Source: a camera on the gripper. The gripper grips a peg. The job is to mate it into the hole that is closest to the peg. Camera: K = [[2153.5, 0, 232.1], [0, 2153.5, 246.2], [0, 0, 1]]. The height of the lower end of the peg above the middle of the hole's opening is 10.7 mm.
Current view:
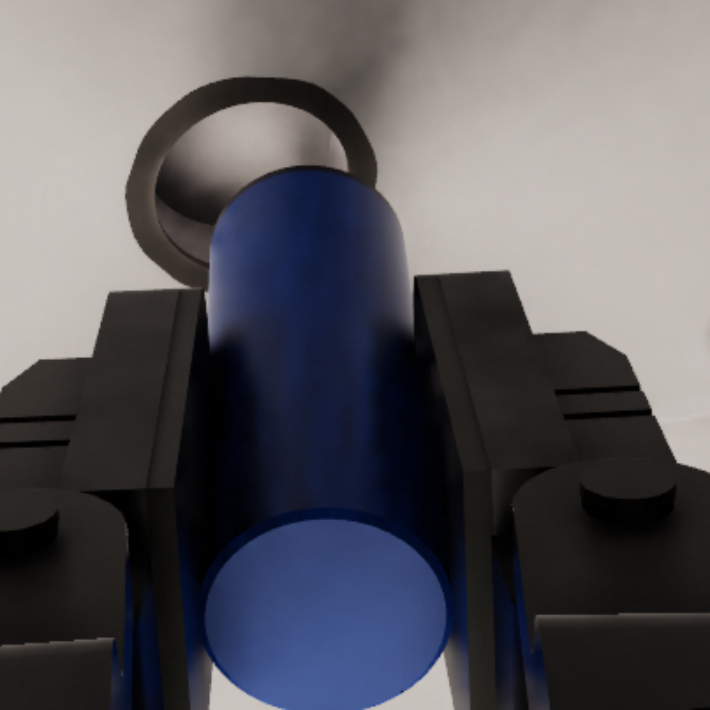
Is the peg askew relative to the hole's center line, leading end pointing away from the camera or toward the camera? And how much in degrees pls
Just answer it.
away, 8 deg

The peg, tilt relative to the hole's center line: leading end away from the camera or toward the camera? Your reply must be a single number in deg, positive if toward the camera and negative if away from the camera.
-8

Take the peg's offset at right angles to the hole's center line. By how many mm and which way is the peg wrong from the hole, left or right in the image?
2.5 mm right

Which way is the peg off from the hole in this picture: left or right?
right

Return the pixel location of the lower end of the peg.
(307, 250)

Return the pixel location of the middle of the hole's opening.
(252, 189)

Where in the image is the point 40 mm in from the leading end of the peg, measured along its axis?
(321, 533)

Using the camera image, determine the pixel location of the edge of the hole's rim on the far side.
(281, 266)

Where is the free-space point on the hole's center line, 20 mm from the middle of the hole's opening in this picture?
(299, 319)

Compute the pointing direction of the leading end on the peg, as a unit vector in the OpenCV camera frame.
[0.01, -0.46, 0.89]

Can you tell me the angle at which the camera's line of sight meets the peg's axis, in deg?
28 deg

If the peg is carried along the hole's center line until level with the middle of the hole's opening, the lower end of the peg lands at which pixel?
(282, 183)
